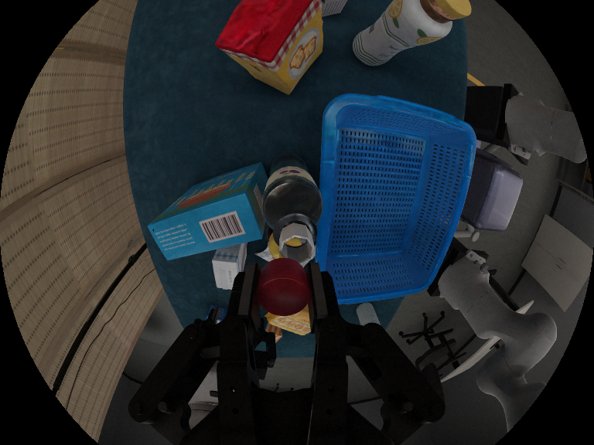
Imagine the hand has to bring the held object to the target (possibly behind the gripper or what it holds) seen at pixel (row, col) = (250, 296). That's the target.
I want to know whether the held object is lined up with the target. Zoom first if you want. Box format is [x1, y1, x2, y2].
[240, 220, 350, 330]
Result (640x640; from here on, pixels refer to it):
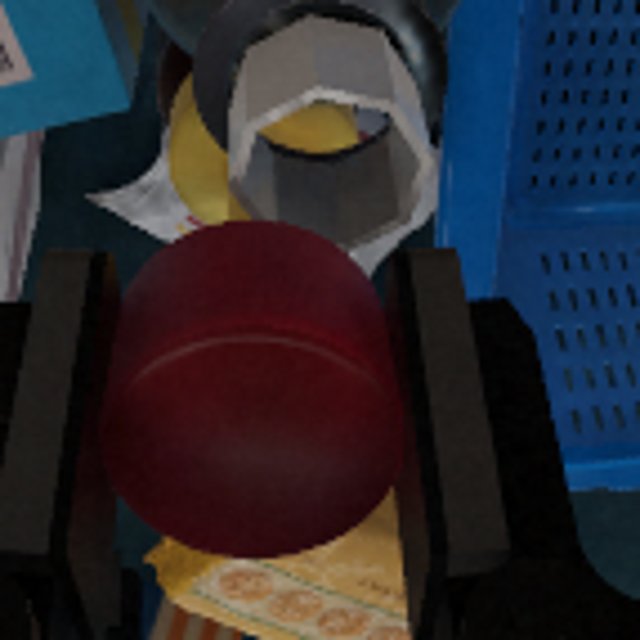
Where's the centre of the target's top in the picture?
[330, 175]
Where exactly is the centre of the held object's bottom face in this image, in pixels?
[251, 339]
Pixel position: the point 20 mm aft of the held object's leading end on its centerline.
[253, 449]
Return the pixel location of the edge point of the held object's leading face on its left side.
[118, 344]
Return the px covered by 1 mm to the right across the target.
8.5
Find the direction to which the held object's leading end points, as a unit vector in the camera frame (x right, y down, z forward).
[-0.06, -0.28, 0.96]
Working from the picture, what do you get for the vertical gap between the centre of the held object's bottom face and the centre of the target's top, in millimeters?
17.5 mm
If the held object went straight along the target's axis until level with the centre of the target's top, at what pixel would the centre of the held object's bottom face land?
[250, 240]
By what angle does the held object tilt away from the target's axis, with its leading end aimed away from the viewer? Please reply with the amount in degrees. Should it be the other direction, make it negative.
+11
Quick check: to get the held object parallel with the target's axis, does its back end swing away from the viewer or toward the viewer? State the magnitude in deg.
away, 11°
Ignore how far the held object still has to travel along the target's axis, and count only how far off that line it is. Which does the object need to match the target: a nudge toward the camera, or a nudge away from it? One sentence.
It needs a nudge toward the camera.
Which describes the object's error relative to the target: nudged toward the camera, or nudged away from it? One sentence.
It's nudged away from the camera.
